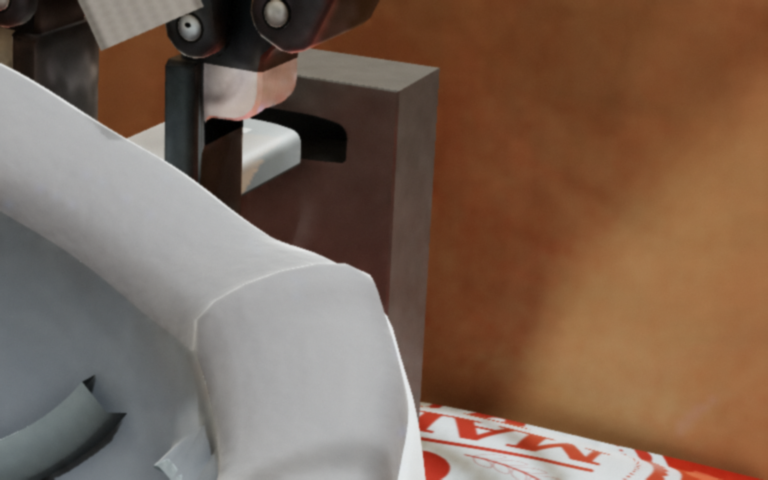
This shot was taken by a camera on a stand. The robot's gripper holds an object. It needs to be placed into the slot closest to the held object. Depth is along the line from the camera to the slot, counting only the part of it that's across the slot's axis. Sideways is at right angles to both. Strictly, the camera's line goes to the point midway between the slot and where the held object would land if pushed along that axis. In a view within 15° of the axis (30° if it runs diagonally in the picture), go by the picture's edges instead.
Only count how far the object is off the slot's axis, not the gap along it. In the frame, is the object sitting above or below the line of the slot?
Above
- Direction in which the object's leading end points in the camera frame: [0.40, -0.28, 0.87]
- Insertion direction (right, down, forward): [0.39, -0.29, 0.87]
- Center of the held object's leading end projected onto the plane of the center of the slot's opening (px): (261, 126)
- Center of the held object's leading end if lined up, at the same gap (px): (263, 144)
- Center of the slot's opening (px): (283, 133)
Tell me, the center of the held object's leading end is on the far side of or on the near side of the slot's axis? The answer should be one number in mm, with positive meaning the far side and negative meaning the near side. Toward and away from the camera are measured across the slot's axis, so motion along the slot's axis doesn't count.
4.4
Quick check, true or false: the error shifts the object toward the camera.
False
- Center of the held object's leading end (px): (240, 137)
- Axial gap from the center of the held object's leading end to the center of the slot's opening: 10.2 mm
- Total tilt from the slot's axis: 1.1 degrees
